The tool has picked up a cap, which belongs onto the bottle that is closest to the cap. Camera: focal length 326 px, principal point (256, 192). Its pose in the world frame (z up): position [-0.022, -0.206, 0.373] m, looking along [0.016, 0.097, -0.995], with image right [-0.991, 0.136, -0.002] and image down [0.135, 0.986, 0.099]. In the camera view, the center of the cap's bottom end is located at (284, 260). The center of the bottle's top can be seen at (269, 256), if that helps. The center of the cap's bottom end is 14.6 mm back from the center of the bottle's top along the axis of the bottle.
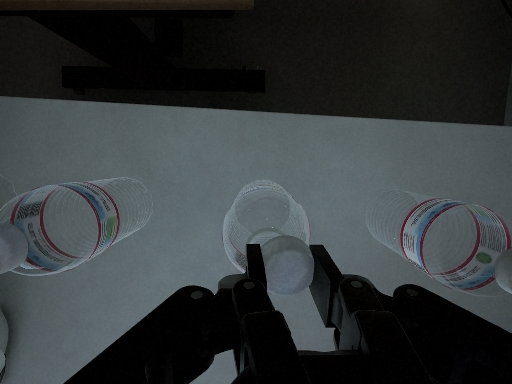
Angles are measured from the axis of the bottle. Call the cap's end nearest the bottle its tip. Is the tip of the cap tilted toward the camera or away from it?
toward
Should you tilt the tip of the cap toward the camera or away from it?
away
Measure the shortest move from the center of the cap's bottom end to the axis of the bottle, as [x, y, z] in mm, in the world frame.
[7.3, 1.4, 0.0]
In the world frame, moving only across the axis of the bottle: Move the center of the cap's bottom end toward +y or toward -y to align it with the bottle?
+y
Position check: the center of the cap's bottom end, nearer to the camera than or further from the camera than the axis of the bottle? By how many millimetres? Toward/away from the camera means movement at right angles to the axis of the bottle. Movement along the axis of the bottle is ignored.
Nearer, 1.0 mm
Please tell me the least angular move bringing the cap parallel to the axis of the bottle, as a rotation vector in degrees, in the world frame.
[12, 2, 0]
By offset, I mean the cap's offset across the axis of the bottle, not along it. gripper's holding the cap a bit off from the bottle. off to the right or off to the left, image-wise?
to the right
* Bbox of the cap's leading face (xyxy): [256, 234, 311, 284]
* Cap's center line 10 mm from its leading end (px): (286, 270)
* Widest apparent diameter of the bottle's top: 41 px
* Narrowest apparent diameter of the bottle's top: 39 px
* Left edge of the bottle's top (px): (248, 260)
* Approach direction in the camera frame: [0.00, -0.10, 1.00]
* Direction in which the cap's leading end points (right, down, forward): [-0.05, -0.30, 0.95]
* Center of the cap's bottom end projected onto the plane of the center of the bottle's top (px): (281, 252)
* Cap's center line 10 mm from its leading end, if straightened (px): (285, 266)
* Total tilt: 12 deg
